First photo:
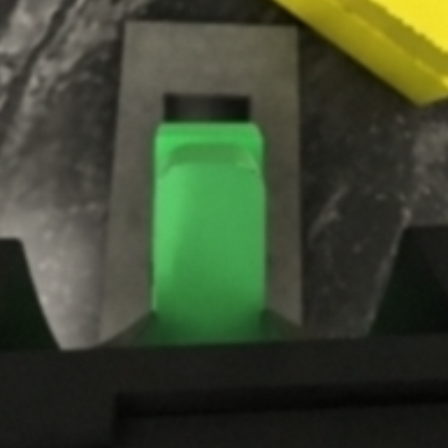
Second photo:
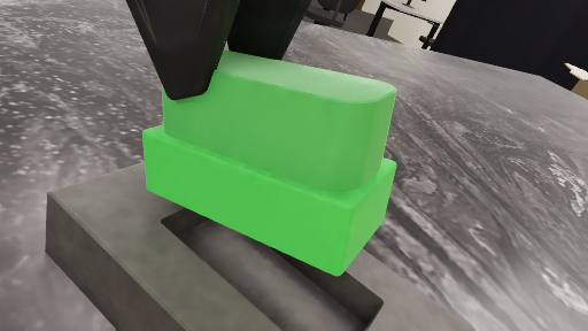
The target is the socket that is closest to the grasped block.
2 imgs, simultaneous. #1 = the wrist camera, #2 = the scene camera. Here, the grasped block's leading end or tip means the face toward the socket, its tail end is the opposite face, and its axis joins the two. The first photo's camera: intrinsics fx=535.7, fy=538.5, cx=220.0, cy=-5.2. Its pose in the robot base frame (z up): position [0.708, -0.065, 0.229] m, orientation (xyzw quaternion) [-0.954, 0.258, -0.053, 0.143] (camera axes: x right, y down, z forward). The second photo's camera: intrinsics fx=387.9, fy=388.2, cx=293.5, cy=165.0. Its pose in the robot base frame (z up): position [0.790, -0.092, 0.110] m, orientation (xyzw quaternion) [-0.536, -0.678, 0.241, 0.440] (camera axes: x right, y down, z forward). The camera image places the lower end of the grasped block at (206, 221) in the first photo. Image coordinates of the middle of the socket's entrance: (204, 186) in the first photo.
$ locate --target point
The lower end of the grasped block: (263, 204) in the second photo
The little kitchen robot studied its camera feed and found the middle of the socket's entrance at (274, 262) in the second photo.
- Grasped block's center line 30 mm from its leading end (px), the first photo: (209, 265)
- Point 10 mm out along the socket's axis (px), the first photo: (204, 187)
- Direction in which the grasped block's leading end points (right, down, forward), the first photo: [-0.05, 0.03, 1.00]
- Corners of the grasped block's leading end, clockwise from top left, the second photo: (144, 189), (216, 158), (384, 219), (339, 278)
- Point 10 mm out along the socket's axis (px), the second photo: (285, 238)
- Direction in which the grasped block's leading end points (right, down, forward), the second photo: [-0.10, 0.91, 0.41]
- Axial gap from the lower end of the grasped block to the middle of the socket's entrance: 16.5 mm
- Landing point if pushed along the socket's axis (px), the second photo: (247, 244)
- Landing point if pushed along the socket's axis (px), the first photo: (206, 216)

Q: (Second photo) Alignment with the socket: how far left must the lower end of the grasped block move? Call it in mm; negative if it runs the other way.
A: -9.8

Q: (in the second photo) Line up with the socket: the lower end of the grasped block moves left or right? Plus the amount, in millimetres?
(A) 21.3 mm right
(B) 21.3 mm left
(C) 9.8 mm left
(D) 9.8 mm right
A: D

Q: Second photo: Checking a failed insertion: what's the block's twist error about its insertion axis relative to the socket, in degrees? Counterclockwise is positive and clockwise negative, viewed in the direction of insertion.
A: 1.8°

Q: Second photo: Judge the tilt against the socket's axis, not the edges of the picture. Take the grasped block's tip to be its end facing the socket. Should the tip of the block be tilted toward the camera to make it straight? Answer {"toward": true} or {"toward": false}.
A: {"toward": false}

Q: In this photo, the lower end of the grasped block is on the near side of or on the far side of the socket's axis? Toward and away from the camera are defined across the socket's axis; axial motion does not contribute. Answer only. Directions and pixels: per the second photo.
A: Far side

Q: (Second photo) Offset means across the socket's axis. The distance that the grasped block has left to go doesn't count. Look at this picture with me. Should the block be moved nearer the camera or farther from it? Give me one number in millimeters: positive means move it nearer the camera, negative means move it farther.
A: +2.5 mm

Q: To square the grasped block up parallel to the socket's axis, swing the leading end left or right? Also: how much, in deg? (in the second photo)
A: Left, 15.4°

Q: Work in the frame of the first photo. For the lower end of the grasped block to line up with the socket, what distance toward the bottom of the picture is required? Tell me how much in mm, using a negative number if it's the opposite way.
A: -10.0

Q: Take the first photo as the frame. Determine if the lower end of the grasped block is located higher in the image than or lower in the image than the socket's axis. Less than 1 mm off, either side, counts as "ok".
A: Lower

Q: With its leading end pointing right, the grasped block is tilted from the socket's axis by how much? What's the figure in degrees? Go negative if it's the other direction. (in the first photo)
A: -1.2
